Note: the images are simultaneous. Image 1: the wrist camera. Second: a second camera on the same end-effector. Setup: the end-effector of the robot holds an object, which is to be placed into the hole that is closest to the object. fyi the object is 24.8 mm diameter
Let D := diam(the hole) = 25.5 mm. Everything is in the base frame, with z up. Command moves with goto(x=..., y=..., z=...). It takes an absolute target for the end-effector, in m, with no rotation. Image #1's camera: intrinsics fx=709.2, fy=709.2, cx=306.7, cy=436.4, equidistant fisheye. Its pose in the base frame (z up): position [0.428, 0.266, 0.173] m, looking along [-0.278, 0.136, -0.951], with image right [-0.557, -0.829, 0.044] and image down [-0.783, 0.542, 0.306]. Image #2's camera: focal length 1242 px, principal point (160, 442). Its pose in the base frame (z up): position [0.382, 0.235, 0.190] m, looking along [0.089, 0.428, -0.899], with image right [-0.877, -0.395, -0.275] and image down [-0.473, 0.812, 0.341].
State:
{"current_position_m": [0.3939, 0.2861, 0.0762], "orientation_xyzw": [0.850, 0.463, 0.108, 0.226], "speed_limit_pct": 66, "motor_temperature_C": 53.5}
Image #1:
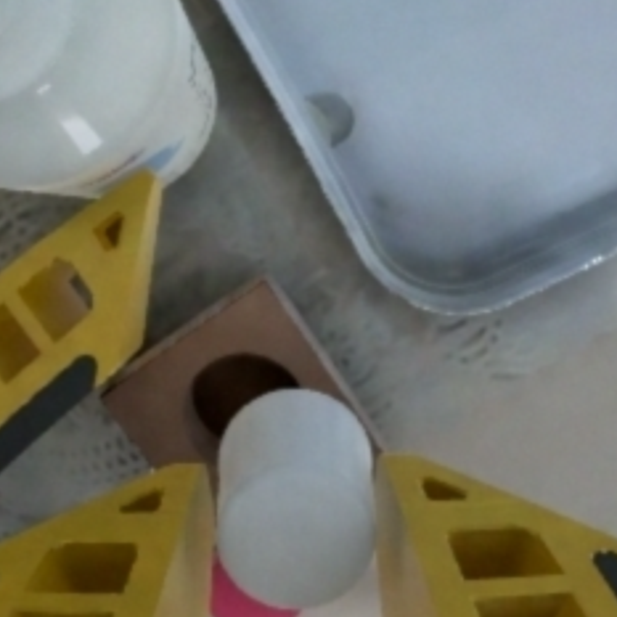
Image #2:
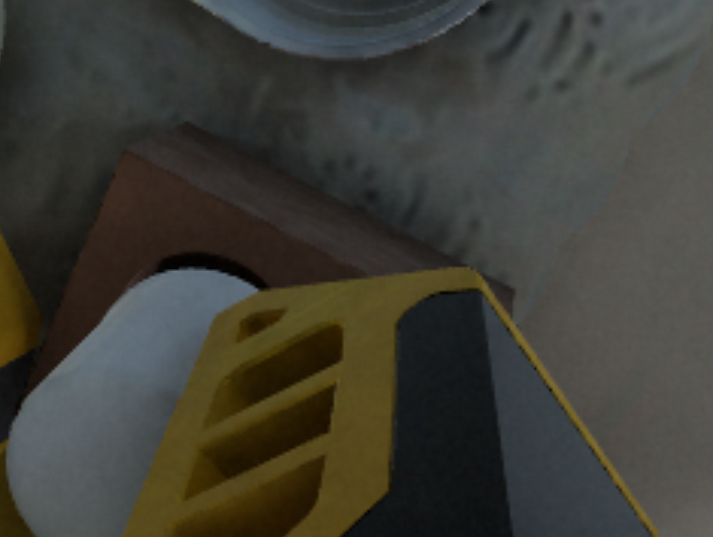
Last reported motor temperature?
53.5 C

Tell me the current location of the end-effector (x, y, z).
[0.3939, 0.2861, 0.0762]

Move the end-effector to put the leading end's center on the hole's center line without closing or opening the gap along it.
goto(x=0.3987, y=0.2943, z=0.0762)

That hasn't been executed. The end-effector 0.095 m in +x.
goto(x=0.4889, y=0.2861, z=0.0762)
